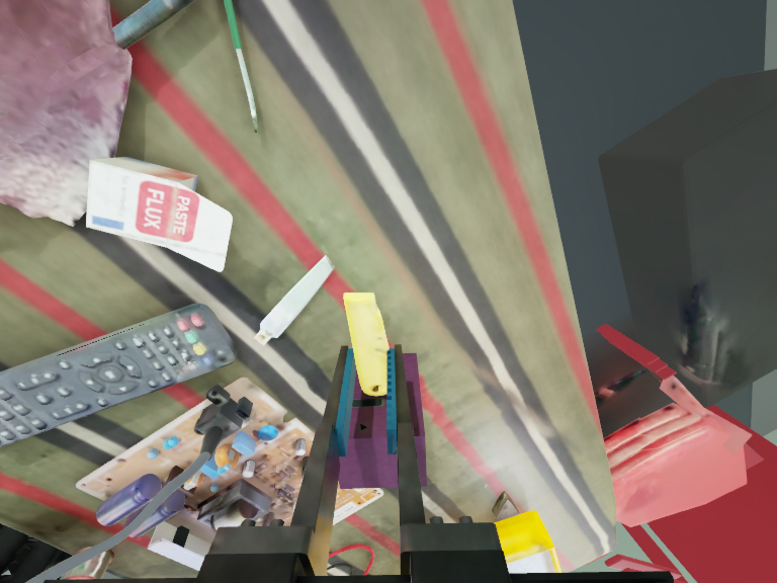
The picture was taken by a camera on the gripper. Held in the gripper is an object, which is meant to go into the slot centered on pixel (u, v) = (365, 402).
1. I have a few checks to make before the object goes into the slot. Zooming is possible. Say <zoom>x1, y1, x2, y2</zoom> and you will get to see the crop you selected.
<zoom>280, 250, 440, 410</zoom>
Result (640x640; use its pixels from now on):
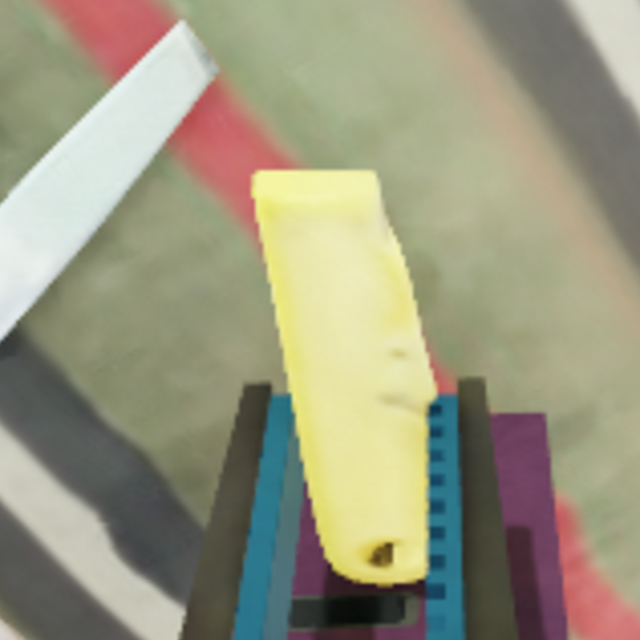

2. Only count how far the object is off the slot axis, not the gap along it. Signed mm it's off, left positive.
-8.6 mm

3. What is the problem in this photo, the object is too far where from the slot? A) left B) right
B

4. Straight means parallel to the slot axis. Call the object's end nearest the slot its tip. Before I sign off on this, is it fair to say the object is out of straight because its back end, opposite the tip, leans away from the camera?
No

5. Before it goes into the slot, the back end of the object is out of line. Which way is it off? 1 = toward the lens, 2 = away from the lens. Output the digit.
1

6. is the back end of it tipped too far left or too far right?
left

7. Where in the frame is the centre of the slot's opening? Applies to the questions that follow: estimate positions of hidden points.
(339, 611)

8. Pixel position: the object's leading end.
(391, 574)

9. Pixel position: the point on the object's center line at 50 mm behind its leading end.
(358, 390)

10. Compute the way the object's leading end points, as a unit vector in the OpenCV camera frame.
[0.06, 0.69, 0.72]

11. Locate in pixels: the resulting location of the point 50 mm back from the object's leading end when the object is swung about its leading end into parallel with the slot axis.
(358, 299)

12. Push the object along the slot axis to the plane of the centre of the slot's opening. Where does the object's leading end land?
(394, 606)

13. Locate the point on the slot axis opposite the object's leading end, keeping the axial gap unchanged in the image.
(335, 580)
